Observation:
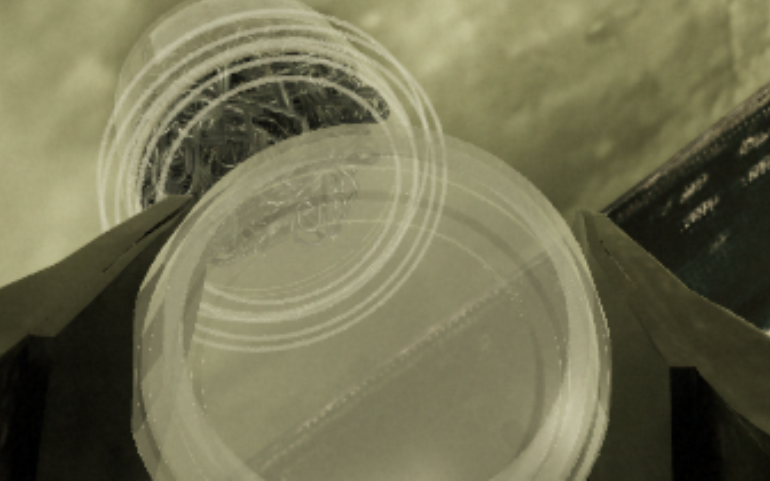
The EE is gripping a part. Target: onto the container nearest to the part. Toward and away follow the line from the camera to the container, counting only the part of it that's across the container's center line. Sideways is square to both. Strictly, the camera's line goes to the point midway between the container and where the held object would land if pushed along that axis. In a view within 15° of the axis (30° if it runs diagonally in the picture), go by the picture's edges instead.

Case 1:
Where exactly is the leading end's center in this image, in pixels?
[376, 338]
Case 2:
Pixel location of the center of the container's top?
[285, 194]
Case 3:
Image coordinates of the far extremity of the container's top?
[342, 304]
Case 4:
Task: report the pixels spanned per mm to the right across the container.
6.0
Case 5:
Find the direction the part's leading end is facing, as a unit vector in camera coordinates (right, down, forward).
[-0.01, -0.16, 0.99]
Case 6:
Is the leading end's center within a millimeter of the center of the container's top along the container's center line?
no
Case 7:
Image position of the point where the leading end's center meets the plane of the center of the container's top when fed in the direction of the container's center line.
[307, 209]
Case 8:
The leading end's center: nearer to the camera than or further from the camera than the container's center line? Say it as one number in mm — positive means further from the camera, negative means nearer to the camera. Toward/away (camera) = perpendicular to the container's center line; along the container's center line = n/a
4.5
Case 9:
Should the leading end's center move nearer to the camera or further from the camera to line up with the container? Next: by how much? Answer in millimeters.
nearer, 4.5 mm
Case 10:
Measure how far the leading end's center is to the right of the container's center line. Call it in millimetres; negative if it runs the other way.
2.1
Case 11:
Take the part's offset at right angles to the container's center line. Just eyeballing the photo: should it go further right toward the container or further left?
It should go further left.
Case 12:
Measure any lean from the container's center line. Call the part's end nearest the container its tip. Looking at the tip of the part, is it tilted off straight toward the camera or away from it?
Away
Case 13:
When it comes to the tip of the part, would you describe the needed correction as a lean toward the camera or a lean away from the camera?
Toward
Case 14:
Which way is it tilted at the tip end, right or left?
right
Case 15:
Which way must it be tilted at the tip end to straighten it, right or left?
left
